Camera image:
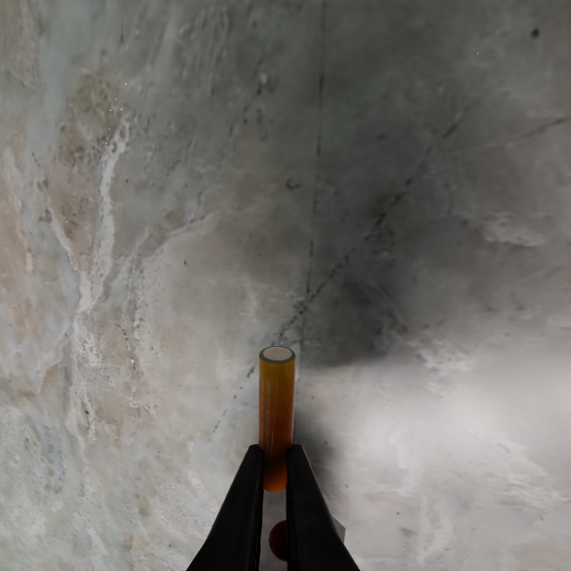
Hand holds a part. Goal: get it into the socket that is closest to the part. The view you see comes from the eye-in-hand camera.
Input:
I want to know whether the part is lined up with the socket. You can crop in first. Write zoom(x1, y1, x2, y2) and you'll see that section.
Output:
zoom(140, 341, 370, 571)
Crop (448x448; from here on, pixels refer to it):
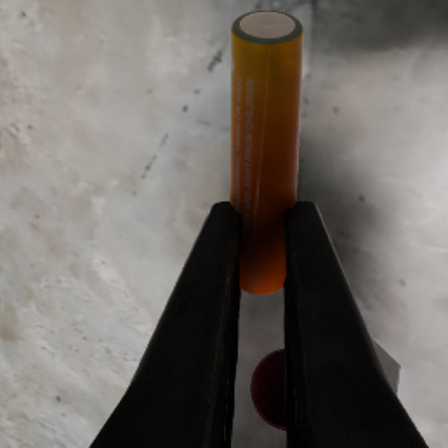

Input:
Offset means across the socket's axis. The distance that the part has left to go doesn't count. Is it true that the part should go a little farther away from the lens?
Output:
No

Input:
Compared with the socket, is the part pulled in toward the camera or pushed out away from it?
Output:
Pushed out

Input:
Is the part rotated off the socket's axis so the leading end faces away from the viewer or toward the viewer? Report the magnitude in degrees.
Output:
1° toward

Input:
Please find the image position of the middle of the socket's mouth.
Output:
(289, 387)

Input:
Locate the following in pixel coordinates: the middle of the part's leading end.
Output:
(261, 273)

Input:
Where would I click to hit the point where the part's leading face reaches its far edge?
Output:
(262, 247)

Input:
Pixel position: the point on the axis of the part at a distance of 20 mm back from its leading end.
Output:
(263, 168)

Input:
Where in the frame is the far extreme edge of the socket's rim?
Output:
(290, 351)

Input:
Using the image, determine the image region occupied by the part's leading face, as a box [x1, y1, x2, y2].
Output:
[229, 247, 292, 302]

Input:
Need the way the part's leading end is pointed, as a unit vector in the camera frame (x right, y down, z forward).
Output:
[-0.03, 0.96, 0.27]

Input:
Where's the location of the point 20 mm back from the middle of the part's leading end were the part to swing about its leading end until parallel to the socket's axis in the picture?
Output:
(264, 169)

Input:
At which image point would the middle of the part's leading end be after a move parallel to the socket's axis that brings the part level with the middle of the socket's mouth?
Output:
(258, 365)

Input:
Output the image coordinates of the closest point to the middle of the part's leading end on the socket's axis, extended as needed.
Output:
(294, 293)
